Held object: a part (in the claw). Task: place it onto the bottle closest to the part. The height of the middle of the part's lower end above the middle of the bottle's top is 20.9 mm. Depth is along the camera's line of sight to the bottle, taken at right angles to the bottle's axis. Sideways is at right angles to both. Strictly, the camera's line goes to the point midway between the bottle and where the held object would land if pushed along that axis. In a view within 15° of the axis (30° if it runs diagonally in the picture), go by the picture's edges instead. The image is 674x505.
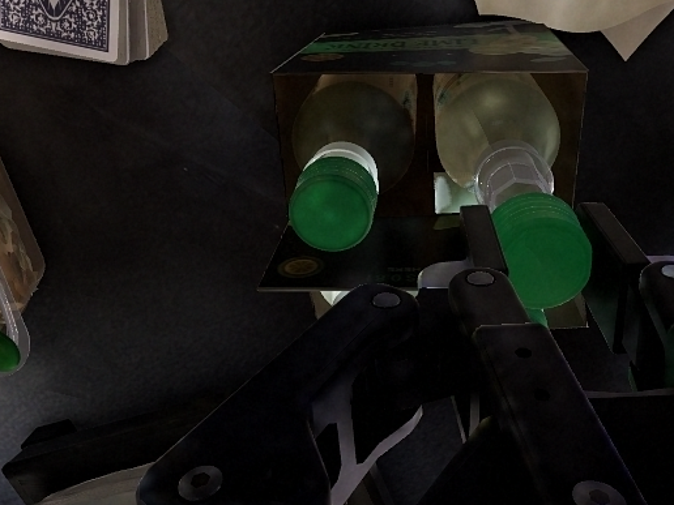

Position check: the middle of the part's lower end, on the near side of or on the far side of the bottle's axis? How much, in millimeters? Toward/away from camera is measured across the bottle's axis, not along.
Near side, 2.2 mm
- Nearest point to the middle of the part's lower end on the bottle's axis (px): (532, 240)
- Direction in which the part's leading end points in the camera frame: [-0.01, -0.38, 0.92]
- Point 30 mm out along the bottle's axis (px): (537, 257)
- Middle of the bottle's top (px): (521, 208)
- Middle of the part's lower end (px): (529, 234)
